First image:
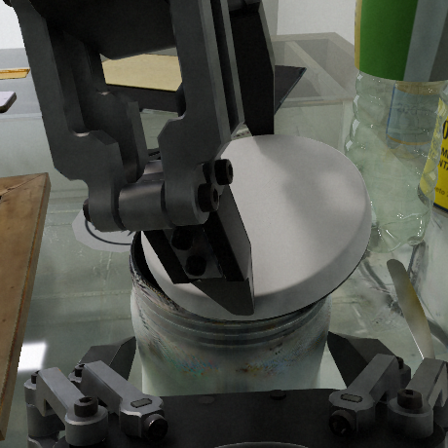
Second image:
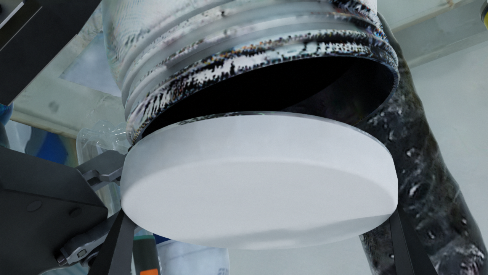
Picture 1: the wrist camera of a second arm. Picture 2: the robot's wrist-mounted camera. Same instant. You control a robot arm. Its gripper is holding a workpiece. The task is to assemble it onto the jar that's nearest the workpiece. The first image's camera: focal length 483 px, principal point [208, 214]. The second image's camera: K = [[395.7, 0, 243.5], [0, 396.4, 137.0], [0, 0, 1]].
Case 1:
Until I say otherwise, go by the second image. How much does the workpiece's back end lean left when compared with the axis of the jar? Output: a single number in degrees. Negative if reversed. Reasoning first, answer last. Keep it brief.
Leading end at [257, 181]
10 mm back along its center line: [257, 210]
If it were straight, that would be at [265, 210]
The difference has a component of 6.9 px left
At about 3.06 px/mm, that's 6.9 / 3.06 = 2.3 mm
Its back end leans asin(2.3 / 10) = 13° that way, so its leading end points right
So: 13

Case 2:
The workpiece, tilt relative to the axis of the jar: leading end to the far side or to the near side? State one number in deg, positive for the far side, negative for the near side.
12

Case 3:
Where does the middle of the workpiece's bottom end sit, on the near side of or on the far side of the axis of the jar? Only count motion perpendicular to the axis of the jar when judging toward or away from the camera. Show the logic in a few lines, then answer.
The second image: leading end at [257, 181], jar at [267, 128]
The first image: leading end at [254, 225], jar at [230, 240]
Let g be the gap along the axis, d the offset away from the second image's camera, and s the offset to the right in the second image
s ≈ -7.9 mm
In the second image it looks 16.3 mm out along the axis: 0.95 g + 0.32 d + 0.01 s = 16.3
In the first image it looks 9.6 mm across the axis (right is positive): 0.99 d + 0.11 s = 9.6
Solving: g = 13.7 mm, d = 10.6 mm
So: Far side

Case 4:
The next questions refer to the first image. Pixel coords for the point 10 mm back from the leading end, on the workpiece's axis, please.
[249, 208]

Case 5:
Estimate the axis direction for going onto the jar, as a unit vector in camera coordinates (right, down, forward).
[0.03, 0.84, 0.54]

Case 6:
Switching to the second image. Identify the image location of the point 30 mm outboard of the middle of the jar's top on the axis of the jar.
[293, 219]

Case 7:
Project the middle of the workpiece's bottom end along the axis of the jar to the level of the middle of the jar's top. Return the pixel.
[247, 143]

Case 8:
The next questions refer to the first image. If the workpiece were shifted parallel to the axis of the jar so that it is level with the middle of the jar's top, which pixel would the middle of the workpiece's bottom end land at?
[253, 253]
